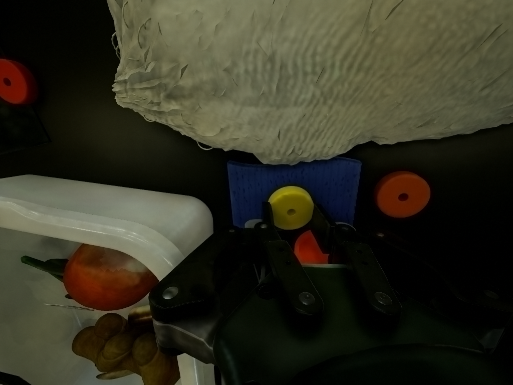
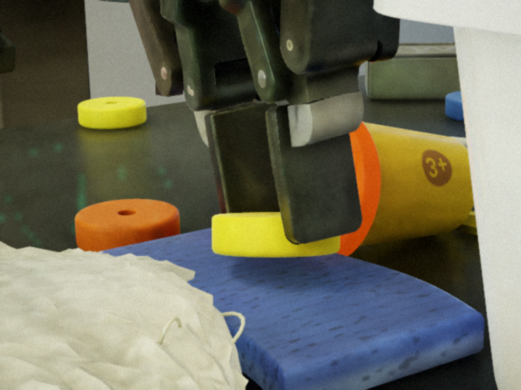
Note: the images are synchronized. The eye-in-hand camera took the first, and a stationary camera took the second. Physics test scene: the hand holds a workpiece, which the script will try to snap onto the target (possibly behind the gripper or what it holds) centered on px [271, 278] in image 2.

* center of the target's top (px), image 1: (289, 199)
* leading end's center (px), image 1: (289, 204)
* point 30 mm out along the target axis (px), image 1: (287, 216)
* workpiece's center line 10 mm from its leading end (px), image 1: (291, 211)
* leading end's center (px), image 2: (275, 252)
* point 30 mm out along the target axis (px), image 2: (269, 176)
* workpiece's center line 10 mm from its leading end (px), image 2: (275, 217)
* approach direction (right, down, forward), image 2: [0.02, 0.96, 0.28]
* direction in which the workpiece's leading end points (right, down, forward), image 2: [0.01, 1.00, 0.02]
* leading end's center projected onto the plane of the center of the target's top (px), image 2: (276, 276)
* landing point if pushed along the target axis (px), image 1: (289, 200)
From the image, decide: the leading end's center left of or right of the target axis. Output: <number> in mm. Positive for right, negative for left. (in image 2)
+1
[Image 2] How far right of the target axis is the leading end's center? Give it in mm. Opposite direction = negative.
+1
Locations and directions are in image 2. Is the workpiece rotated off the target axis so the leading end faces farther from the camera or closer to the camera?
closer
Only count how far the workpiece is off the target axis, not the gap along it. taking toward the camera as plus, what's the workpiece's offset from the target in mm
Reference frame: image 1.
-2 mm
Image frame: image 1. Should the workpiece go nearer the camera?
Yes
